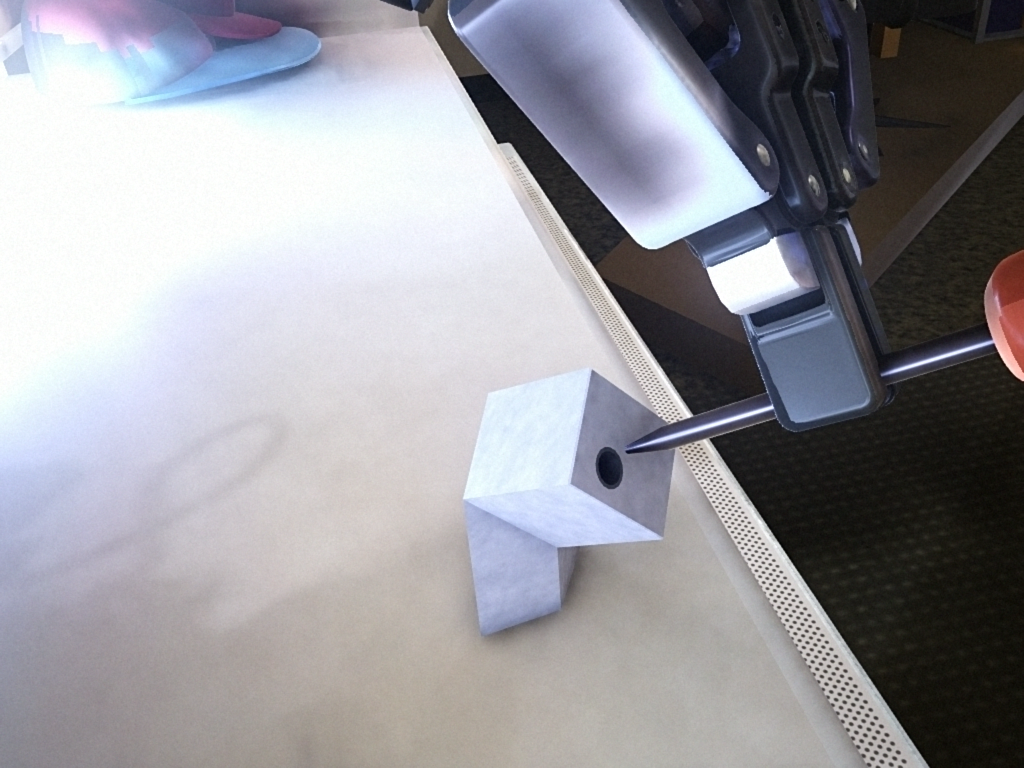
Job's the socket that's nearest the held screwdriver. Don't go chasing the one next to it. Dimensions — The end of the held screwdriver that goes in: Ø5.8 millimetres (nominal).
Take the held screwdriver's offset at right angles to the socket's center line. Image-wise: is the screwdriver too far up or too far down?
Too far up
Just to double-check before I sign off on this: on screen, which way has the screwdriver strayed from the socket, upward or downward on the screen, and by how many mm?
Upward, 3.6 mm
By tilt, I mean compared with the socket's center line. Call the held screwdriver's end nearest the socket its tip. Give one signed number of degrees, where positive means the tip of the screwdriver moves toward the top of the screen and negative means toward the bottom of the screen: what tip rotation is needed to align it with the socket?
6
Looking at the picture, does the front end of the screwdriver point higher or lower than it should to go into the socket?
lower
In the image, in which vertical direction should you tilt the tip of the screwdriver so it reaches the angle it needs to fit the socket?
Up
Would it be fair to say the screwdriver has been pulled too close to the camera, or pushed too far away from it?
pushed
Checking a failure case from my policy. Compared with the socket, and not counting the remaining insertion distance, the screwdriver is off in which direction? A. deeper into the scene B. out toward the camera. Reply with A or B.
A
